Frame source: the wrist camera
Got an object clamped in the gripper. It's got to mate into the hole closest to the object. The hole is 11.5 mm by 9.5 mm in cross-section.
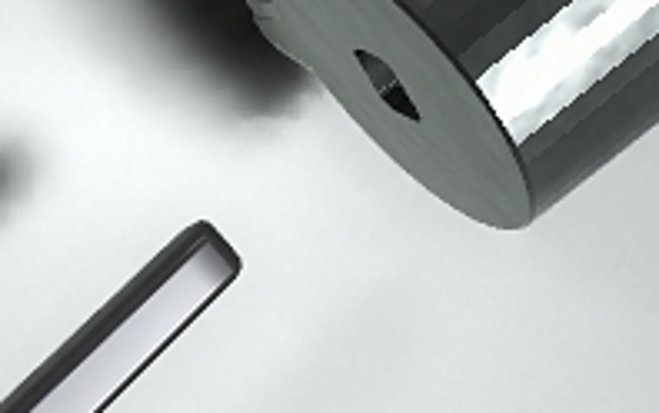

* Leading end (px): (224, 239)
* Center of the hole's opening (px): (386, 84)
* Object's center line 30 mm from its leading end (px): (66, 391)
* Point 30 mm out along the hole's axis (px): (207, 231)
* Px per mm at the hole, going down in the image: 7.6
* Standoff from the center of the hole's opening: 28.8 mm
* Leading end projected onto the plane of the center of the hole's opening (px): (394, 100)
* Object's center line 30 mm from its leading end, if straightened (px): (52, 379)

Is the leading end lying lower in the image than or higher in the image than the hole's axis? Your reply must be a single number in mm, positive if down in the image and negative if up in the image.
2.2

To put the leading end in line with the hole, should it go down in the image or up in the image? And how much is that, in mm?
Up, 2.2 mm

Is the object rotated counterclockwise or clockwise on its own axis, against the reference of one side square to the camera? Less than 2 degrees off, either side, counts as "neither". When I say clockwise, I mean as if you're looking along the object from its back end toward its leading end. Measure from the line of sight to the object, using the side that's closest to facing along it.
Clockwise

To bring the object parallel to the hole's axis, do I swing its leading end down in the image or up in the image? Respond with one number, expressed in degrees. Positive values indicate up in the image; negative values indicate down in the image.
-5

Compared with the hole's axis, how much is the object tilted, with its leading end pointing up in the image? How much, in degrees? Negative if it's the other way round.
5

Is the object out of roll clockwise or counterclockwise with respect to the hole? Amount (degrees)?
Counterclockwise, 14 degrees

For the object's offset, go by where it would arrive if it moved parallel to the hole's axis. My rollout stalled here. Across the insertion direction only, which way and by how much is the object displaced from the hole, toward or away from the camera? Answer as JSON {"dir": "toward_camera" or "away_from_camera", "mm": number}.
{"dir": "away_from_camera", "mm": 2.3}

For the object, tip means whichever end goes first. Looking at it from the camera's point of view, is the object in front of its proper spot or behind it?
behind
